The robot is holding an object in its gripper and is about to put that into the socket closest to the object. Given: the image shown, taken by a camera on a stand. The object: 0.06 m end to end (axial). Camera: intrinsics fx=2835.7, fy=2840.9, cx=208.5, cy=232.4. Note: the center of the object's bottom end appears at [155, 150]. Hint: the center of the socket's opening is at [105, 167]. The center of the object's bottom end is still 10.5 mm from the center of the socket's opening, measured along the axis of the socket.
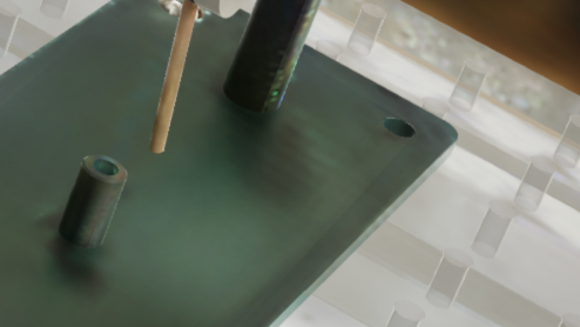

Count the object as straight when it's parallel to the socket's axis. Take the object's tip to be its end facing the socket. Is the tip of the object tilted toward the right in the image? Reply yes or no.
yes
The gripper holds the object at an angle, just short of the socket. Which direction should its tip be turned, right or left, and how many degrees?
Left, 7 degrees
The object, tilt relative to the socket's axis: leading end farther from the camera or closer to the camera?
Closer
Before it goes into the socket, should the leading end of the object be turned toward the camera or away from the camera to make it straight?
away
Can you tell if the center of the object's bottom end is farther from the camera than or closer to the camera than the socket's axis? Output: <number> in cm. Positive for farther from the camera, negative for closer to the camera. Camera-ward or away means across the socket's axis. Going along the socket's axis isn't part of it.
-0.70
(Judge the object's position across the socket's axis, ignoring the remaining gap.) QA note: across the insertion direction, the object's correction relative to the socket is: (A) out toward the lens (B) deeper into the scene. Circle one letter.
B
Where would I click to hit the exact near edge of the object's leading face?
[154, 153]
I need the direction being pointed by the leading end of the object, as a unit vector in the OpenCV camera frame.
[-0.22, 0.86, 0.47]
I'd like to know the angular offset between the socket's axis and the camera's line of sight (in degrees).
60 degrees
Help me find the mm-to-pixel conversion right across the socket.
6.0
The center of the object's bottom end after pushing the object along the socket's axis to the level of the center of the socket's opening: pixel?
[136, 201]
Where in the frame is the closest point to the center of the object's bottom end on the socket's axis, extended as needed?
[124, 115]
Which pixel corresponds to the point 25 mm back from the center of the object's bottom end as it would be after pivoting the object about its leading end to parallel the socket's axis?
[204, 21]
